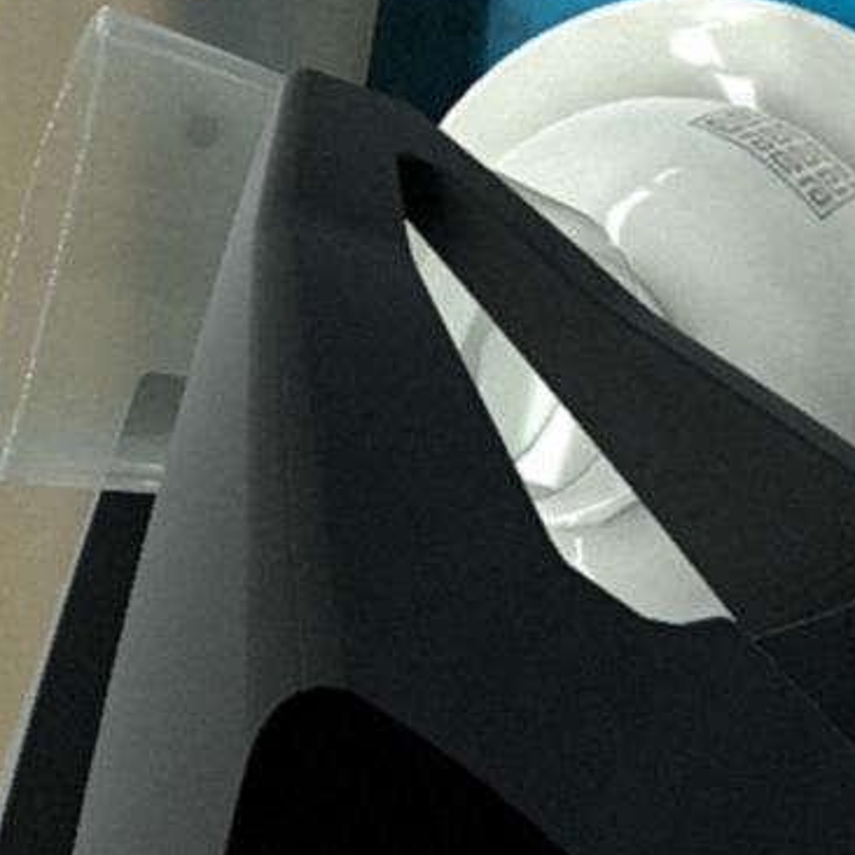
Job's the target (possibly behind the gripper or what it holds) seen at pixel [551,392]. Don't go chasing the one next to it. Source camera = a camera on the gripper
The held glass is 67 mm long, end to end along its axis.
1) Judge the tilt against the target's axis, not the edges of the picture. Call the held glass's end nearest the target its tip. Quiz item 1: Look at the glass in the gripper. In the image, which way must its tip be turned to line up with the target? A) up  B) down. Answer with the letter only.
A
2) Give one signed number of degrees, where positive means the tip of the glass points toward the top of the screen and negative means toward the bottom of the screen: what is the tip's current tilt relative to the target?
-16
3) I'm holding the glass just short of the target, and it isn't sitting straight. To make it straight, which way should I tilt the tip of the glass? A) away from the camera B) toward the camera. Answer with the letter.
A
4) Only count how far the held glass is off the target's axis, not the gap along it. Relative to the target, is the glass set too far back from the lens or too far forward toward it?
Too far forward toward the lens, 10 mm.
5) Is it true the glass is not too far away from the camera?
Yes
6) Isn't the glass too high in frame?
Yes
